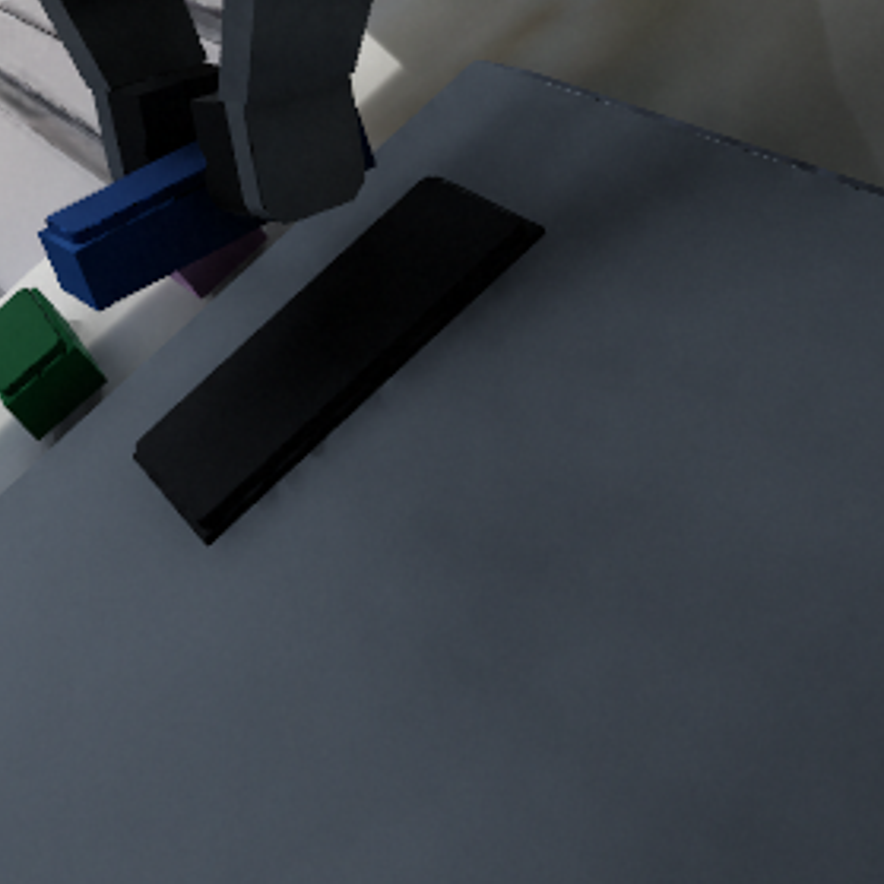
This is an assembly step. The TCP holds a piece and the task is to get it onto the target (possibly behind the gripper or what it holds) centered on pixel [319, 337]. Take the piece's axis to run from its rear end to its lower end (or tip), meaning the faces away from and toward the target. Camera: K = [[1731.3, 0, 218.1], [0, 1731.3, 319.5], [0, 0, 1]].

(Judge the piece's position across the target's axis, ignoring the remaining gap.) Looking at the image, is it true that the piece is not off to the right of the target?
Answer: Yes

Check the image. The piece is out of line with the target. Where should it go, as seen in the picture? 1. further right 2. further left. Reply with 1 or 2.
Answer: 1

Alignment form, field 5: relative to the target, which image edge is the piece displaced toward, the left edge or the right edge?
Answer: Left edge

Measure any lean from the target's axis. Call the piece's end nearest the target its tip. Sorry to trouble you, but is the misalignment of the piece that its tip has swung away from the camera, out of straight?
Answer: No

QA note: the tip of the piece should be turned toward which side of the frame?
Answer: Right

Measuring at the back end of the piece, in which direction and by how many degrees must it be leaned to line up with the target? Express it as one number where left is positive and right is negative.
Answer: +18°

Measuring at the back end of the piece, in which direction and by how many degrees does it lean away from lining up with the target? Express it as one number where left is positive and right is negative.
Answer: -18°

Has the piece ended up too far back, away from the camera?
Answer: Yes

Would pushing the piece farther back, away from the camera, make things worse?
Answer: Yes

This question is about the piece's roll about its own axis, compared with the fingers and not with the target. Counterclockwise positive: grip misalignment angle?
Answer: -8°

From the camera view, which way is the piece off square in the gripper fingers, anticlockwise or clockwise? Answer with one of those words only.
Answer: clockwise

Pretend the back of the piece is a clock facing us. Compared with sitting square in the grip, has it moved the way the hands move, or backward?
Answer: It has moved the way the hands move, 8°.

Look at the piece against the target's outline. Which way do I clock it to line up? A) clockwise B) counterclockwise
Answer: A
